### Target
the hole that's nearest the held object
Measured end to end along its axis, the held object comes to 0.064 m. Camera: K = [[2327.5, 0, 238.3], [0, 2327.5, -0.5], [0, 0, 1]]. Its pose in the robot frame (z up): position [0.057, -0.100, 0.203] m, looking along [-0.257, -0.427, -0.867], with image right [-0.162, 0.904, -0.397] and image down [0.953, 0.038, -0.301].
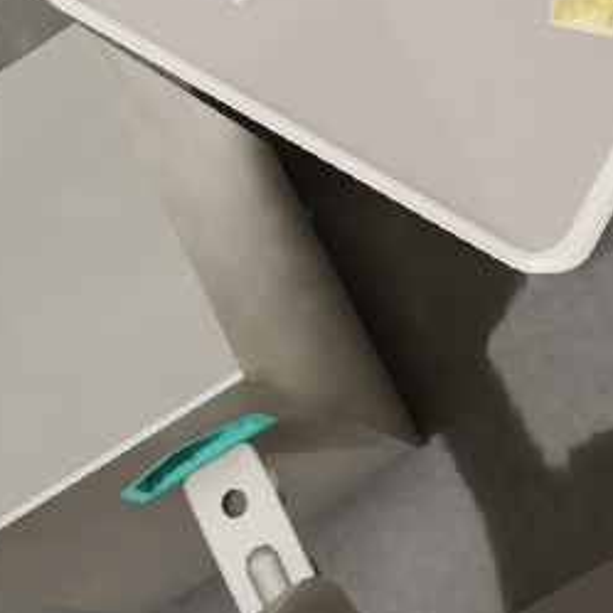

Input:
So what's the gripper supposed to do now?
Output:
Move the held object 2 mm left and 2 mm to the far side. Then slide it straight in.

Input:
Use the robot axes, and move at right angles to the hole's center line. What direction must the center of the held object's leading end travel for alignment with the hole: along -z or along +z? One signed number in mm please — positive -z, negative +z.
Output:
1

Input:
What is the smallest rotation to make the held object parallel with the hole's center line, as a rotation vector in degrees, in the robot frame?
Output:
[0, 0, 0]

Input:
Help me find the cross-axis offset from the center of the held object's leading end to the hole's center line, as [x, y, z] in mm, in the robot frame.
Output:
[1.2, -1.7, -1.1]
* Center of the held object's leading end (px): [215, 456]
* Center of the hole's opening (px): [192, 456]
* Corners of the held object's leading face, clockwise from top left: [176, 478], [248, 433], [254, 435], [183, 479]
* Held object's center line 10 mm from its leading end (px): [269, 571]
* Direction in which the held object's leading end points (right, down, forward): [-0.42, -0.78, 0.46]
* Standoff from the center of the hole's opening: 1 mm
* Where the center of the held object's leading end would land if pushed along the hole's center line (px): [208, 441]
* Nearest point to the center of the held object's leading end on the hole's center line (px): [199, 471]
